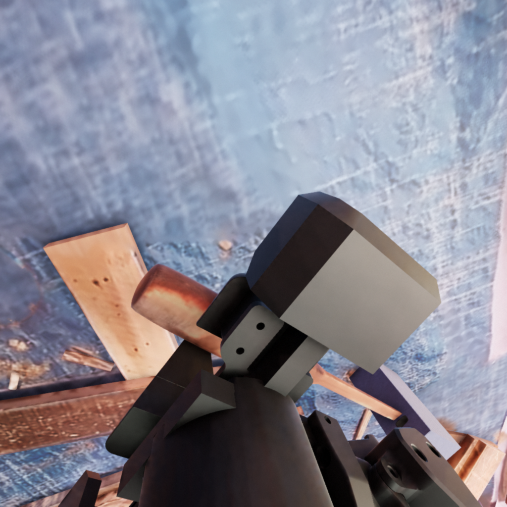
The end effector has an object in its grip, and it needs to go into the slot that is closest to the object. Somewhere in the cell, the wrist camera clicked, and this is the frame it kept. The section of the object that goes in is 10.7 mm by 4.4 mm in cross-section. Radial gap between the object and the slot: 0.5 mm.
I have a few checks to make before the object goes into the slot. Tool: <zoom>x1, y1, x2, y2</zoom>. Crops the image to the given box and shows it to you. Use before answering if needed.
<zoom>330, 370, 430, 470</zoom>
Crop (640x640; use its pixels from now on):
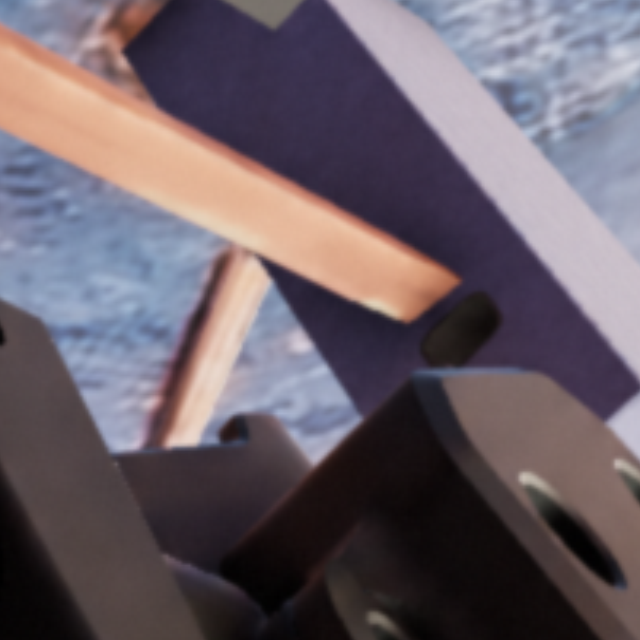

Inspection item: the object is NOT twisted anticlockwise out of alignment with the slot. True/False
True

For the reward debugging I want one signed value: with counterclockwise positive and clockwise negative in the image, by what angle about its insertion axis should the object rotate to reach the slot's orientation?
5°

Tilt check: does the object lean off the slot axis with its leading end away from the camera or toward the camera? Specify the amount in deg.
toward, 1 deg

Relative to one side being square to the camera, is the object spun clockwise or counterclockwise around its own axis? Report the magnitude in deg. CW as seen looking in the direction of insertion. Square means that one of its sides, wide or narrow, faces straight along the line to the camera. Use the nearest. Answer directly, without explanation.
clockwise, 32 deg

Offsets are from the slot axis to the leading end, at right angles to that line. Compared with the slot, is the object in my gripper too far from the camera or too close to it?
It's too far from the camera.

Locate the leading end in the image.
(433, 300)

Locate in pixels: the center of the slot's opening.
(461, 333)

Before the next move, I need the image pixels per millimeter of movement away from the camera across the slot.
7.5

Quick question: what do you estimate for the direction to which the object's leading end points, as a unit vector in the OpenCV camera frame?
[0.77, 0.53, 0.37]

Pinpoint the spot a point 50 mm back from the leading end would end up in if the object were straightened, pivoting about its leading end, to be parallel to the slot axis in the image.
(215, 181)

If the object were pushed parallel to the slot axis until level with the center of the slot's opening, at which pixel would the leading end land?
(444, 306)
